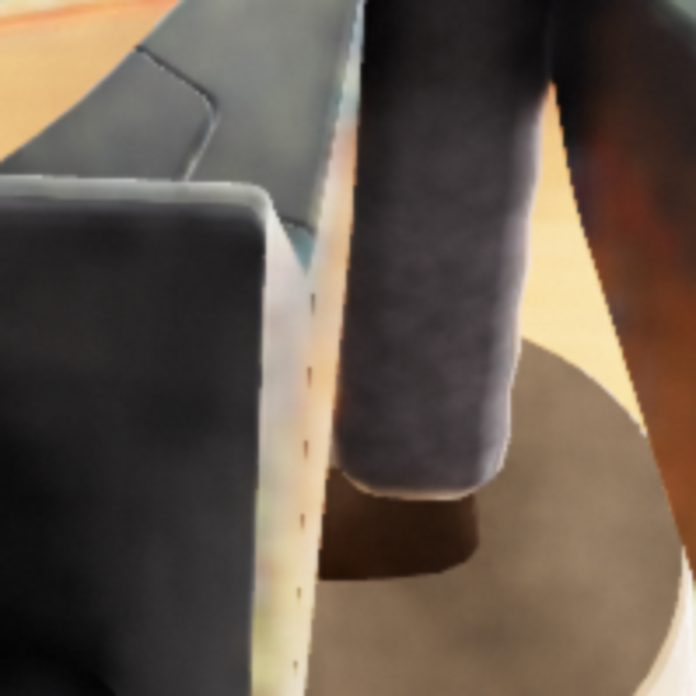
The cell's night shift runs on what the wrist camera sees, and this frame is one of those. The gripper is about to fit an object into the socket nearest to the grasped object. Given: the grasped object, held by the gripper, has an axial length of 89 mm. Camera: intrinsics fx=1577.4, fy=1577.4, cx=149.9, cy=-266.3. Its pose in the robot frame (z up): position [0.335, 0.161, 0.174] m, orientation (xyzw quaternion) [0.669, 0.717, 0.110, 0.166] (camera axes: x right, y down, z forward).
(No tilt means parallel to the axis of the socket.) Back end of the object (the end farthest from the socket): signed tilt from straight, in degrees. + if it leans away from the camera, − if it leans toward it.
-2°

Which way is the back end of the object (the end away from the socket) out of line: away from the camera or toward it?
Toward it

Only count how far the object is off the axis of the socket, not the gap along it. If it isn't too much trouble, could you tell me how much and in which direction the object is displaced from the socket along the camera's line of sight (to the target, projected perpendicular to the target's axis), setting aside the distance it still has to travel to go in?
3 mm toward the camera

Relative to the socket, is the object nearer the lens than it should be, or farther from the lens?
Nearer

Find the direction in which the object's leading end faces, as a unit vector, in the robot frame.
[1.00, 0.04, -0.01]

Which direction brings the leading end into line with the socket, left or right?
Left

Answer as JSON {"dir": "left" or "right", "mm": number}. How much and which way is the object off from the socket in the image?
{"dir": "right", "mm": 3}

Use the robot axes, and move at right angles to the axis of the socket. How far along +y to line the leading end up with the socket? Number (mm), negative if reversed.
-3

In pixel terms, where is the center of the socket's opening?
(377, 518)

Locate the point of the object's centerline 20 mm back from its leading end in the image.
(428, 281)

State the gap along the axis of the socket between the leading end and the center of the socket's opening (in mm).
7

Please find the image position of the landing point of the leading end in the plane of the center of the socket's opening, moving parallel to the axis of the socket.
(420, 544)
